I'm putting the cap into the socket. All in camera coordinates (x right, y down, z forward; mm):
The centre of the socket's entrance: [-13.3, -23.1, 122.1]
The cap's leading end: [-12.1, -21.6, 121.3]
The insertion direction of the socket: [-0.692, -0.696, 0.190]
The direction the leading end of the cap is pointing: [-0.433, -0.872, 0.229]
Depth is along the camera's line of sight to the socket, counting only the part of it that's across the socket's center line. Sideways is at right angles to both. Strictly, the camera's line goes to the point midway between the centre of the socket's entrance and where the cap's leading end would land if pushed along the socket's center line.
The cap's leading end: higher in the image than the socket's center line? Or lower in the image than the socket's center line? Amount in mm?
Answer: Lower, 0.2 mm
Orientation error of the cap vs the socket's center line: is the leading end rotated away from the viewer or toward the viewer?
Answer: Away
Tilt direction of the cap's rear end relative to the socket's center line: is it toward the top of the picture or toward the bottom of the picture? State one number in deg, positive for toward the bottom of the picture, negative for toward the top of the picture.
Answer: 18
